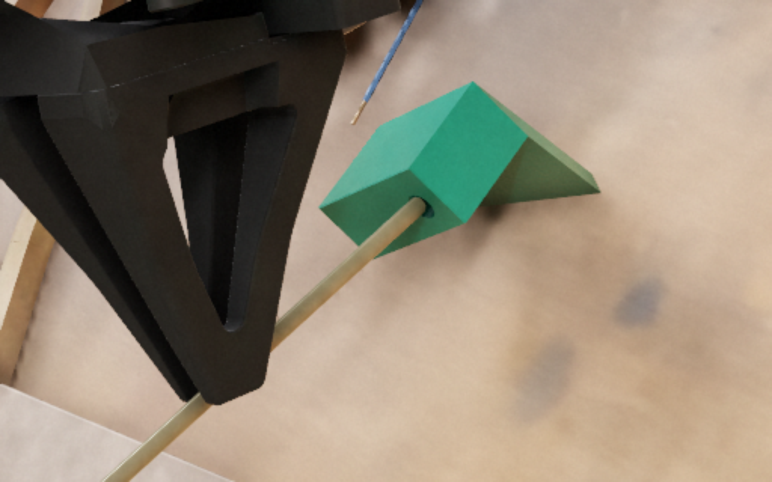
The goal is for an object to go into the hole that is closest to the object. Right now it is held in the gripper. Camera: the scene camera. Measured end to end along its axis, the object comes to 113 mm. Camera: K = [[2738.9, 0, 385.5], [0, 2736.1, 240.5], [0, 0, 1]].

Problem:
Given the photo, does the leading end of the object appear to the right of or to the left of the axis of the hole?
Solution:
left

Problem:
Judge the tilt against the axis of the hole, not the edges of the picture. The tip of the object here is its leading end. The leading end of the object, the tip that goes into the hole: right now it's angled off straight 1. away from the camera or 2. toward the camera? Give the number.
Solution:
1

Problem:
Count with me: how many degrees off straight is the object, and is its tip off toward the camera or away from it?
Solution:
7 degrees, away from the camera.

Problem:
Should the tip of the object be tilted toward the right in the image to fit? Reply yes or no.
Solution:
no

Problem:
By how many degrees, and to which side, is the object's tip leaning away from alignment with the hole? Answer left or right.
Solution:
9 degrees, right

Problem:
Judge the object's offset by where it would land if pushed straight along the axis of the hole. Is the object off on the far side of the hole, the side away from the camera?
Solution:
No

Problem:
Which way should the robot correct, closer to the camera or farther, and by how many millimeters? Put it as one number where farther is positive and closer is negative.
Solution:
+1.8 mm
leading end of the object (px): [420, 203]
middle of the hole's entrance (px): [421, 206]
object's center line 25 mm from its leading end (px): [352, 265]
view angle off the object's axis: 55°

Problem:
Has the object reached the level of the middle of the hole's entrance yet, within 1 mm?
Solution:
yes
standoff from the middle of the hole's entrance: 0.5 mm
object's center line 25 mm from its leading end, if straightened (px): [362, 282]
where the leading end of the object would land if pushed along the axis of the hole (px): [421, 201]
